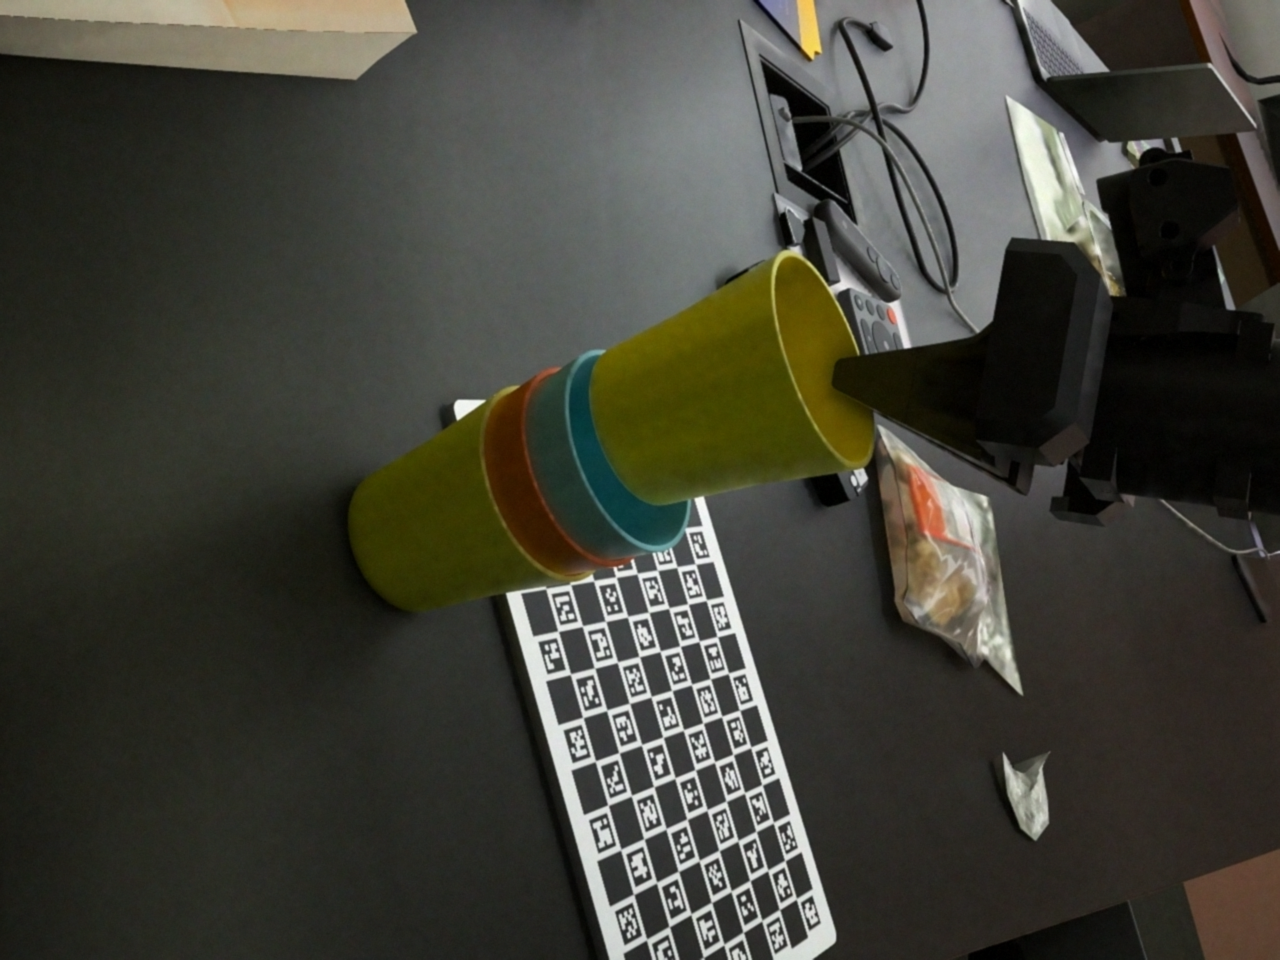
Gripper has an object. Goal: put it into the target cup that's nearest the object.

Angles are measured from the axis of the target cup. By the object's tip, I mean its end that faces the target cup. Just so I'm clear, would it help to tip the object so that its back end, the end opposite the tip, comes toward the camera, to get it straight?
Yes

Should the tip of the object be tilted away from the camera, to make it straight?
Yes

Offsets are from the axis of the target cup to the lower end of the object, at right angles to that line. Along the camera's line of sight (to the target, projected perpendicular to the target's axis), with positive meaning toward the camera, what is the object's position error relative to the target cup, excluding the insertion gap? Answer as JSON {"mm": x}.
{"mm": 2.0}

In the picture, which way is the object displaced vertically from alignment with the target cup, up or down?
Up

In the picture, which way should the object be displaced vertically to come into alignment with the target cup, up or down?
Down

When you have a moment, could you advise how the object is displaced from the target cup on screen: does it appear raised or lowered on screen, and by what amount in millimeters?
Raised, 6.8 mm

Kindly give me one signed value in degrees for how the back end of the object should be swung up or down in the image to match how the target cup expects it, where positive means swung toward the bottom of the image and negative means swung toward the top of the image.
-2°
